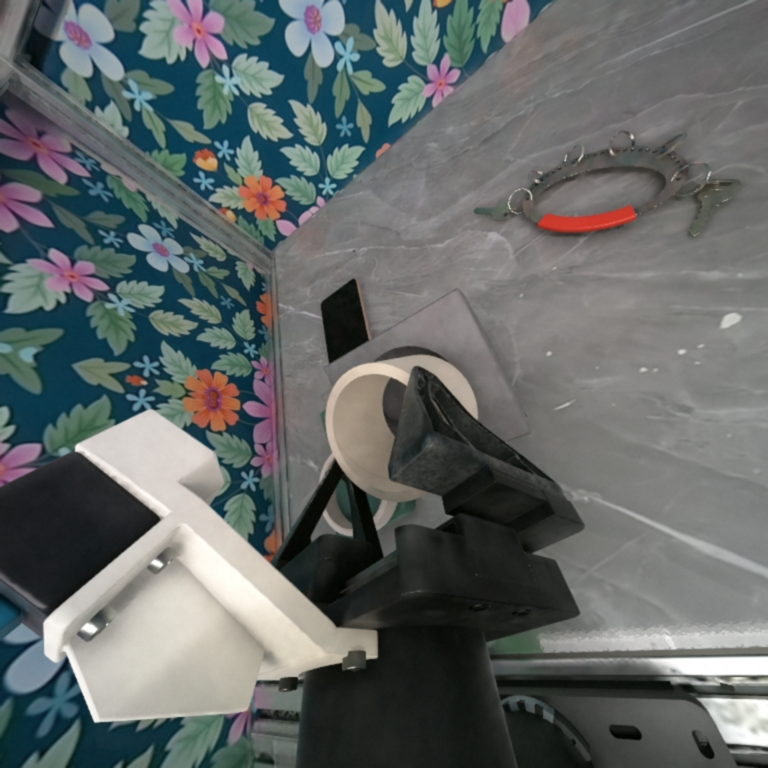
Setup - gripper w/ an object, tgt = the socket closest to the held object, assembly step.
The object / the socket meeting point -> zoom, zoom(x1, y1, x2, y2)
zoom(320, 290, 570, 540)
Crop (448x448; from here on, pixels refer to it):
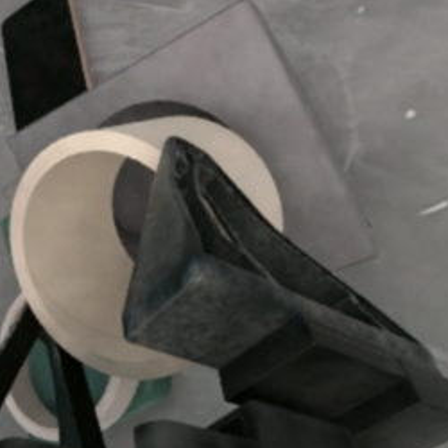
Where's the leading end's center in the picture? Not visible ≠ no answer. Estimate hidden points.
[182, 214]
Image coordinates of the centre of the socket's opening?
[162, 196]
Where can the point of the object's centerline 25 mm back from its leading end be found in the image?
[154, 230]
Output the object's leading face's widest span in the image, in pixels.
199
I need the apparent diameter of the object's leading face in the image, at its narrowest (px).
174
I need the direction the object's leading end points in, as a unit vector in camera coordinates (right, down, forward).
[0.52, -0.16, 0.84]
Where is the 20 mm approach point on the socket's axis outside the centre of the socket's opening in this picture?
[150, 210]
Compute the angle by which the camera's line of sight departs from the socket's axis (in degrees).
21
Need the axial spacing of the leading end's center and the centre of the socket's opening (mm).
12.1
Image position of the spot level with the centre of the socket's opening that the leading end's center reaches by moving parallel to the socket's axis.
[188, 205]
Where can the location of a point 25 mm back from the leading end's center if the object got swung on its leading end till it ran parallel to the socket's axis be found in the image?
[168, 235]
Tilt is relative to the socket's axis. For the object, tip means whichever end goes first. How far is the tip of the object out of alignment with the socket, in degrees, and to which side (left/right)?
13 degrees, right
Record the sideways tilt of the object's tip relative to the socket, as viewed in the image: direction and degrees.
Right, 13°
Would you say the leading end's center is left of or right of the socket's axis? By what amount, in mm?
11.5 mm right
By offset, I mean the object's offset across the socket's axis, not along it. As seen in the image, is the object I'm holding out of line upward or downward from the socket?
downward
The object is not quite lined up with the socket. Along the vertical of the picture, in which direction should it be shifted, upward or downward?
Upward
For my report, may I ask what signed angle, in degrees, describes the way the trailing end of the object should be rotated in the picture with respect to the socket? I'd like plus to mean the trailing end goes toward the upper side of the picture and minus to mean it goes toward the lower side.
-2°
